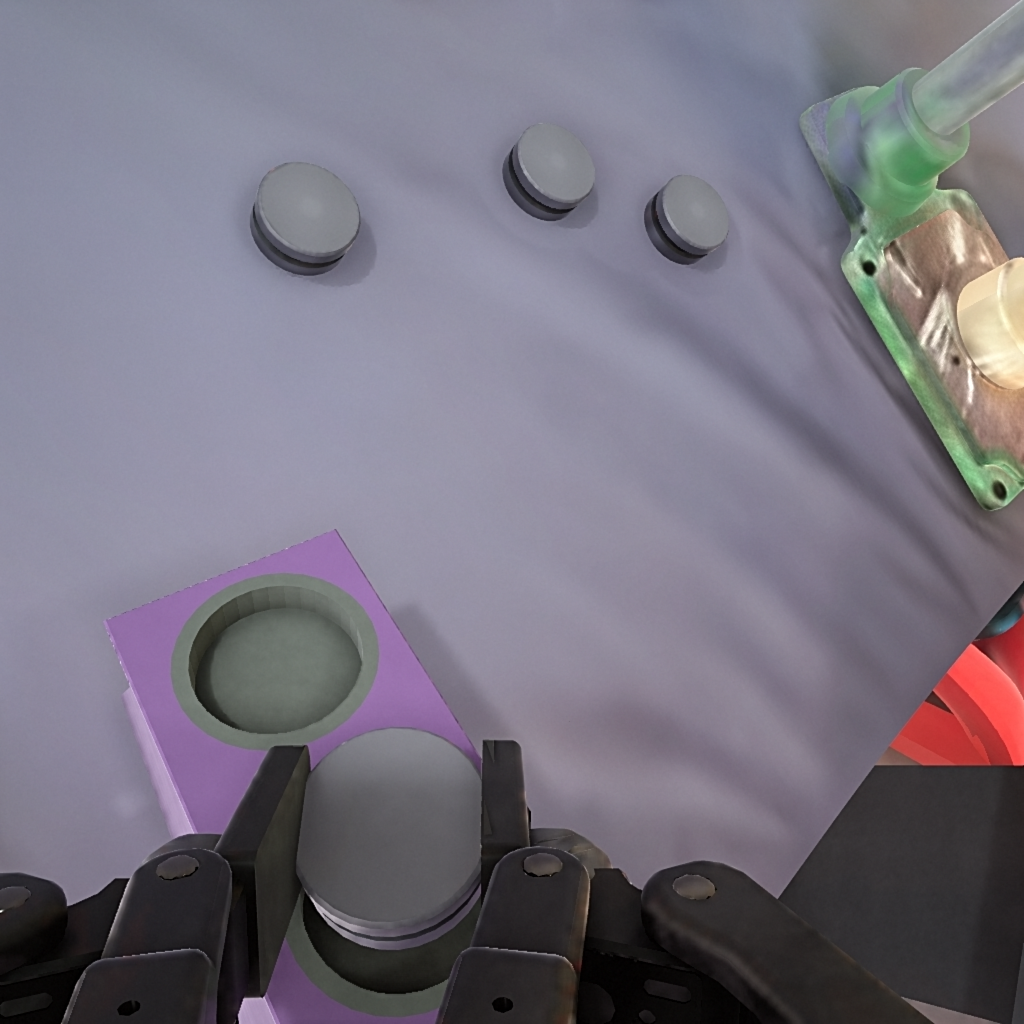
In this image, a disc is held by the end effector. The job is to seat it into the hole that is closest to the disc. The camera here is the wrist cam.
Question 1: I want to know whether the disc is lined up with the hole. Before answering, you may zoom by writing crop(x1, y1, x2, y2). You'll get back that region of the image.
crop(190, 634, 580, 1024)
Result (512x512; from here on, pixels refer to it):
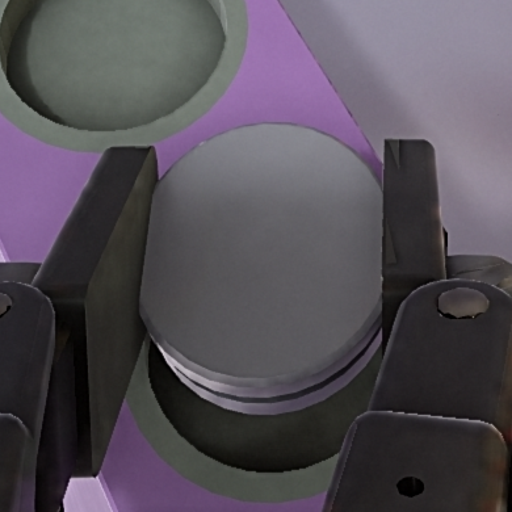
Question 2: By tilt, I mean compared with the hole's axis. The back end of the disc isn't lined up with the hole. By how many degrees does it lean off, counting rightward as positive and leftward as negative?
-5.8°
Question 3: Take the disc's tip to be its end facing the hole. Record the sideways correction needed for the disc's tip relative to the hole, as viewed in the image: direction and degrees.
Left, 5.8°
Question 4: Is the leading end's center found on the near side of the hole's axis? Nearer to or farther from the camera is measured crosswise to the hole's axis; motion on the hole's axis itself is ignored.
no
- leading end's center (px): [274, 285]
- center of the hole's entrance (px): [276, 329]
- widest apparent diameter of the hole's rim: 271 px
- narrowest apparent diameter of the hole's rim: 257 px
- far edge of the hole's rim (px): [286, 204]
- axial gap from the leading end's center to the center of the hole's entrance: 14 mm
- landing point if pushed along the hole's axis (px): [271, 318]
